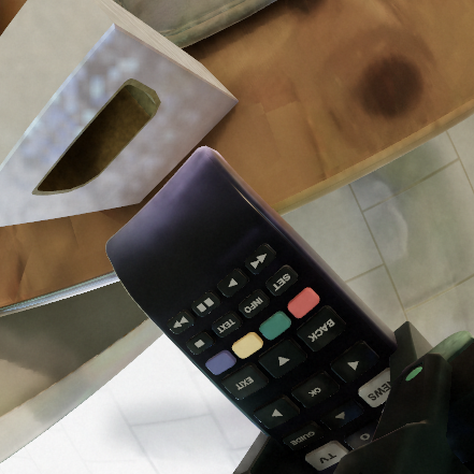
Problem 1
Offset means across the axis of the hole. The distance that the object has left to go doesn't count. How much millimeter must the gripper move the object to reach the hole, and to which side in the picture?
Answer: 3.5 mm to the left
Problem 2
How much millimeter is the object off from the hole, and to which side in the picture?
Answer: 3.5 mm to the right
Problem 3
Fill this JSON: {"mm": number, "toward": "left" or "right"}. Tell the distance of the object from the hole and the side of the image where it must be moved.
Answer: {"mm": 3.5, "toward": "left"}
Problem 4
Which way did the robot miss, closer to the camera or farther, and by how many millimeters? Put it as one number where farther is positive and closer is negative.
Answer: -2.2 mm
